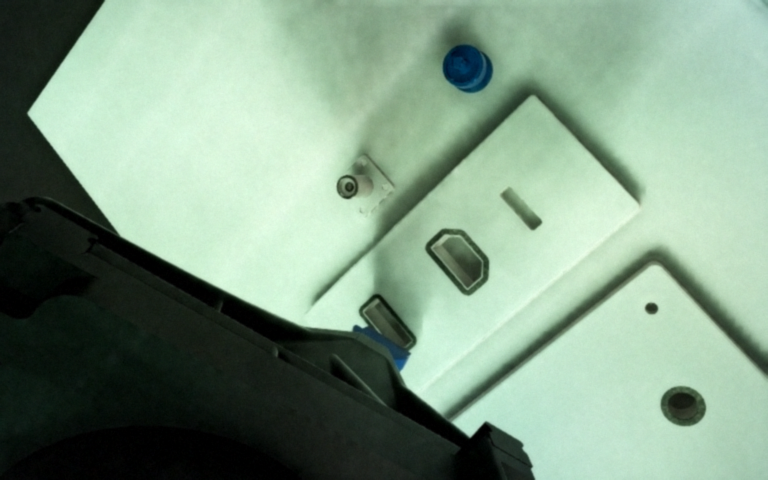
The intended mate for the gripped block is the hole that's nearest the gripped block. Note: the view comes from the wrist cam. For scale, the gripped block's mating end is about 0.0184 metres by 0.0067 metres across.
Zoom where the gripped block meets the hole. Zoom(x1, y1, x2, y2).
zoom(330, 270, 470, 410)
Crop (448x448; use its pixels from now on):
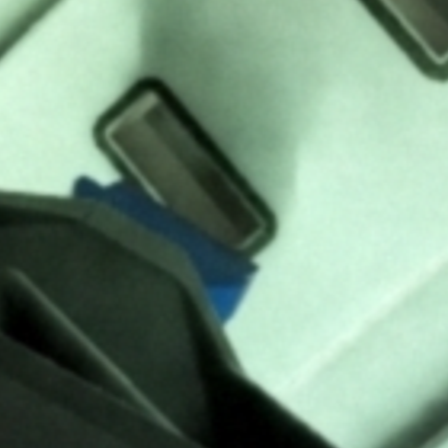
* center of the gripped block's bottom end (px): (177, 247)
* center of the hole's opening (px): (182, 178)
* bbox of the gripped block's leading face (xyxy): [95, 177, 261, 318]
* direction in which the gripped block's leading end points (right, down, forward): [0.36, -0.04, 0.93]
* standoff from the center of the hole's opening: 8.9 mm
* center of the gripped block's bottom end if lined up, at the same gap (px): (154, 196)
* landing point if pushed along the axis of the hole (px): (204, 227)
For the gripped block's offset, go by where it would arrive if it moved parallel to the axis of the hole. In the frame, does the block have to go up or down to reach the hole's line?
It has to go up in the frame.
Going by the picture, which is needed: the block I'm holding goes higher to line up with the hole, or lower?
higher
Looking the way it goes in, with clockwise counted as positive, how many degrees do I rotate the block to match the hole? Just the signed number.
+20
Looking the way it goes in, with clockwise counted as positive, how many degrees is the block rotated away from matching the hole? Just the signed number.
-20
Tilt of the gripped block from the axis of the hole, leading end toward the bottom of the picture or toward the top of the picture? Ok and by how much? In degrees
down, 3°
